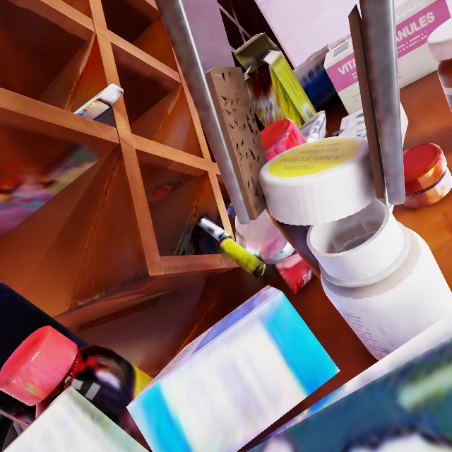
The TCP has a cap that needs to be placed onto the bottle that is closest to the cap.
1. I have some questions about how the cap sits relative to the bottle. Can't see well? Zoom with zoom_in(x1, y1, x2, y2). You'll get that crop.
zoom_in(230, 120, 400, 290)
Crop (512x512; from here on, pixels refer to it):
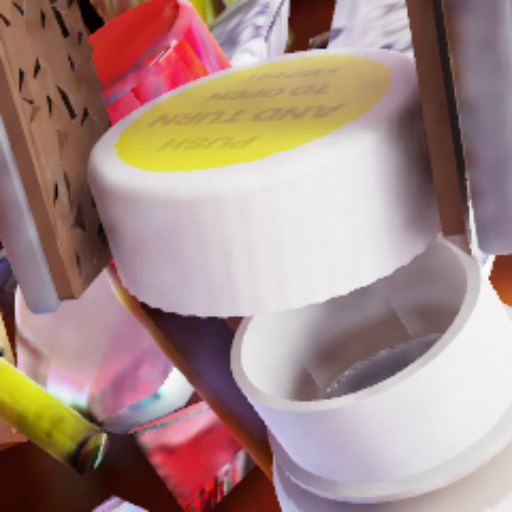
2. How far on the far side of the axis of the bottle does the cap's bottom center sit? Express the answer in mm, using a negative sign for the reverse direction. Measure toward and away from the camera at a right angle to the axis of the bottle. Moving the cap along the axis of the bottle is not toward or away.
+1
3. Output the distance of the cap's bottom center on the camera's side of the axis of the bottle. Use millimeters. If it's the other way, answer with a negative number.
-1
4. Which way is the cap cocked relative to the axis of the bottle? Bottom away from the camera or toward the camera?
Toward
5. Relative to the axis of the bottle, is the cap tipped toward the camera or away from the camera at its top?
Away
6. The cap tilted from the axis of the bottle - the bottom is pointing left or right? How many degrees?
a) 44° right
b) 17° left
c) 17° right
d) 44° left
b
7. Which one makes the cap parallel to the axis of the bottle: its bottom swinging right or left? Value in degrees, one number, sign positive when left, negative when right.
-17
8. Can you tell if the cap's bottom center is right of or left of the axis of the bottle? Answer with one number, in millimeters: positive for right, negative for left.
-2
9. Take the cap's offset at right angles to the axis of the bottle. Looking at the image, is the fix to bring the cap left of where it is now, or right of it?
The fix is to bring it right.
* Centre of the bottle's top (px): [346, 314]
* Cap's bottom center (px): [275, 229]
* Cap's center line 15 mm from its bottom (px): [246, 110]
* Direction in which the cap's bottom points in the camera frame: [0.34, 0.84, 0.43]
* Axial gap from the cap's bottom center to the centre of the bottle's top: 15 mm
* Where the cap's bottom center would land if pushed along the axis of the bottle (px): [331, 317]
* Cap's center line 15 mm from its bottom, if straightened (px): [211, 129]
